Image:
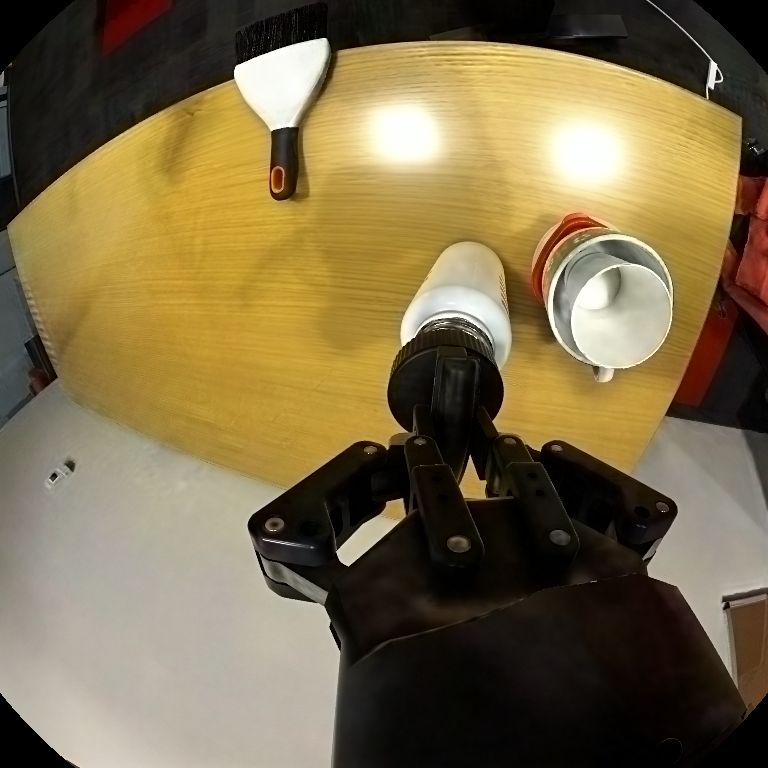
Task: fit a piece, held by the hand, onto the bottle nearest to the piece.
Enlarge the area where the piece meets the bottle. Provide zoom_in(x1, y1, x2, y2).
zoom_in(310, 250, 540, 480)
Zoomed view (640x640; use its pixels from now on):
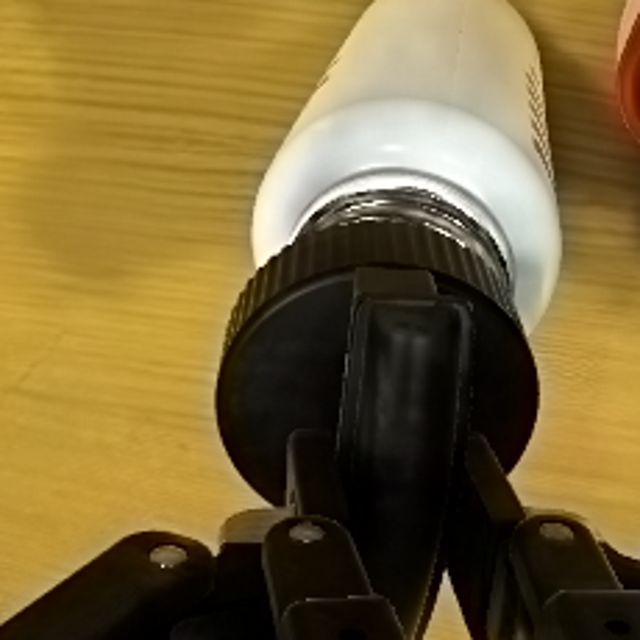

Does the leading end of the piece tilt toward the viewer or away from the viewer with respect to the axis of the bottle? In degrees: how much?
4° away

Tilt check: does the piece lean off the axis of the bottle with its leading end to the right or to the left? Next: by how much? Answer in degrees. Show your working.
Leading end at (373, 357)
50 mm back along its center line: (385, 500)
If it were straight, that would be at (333, 504)
The difference has a component of 49.0 px to the right
At about 5.43 px/mm, that's 49.0 / 5.43 = 9.0 mm
Its rear end leans asin(9.0 / 50) = 10° that way, so its leading end points to the left
Answer: 10° left

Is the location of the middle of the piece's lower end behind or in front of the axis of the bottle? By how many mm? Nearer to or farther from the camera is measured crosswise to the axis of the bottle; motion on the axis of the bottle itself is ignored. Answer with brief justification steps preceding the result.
Leading end at (373, 357), bottle at (389, 318)
Gap along the axis ≈ 28.7 mm
Pushed straight on, it lands at (389, 295)
Its miss has a component of 22.8 px toward the viewer
Scale that way ≈ 3.4 px/mm
Offset = 22.8 / 3.4 = 6.7 mm
Answer: 6.7 mm in front
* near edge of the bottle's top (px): (414, 216)
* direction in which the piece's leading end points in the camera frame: [0.10, -0.54, 0.84]
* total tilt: 11°
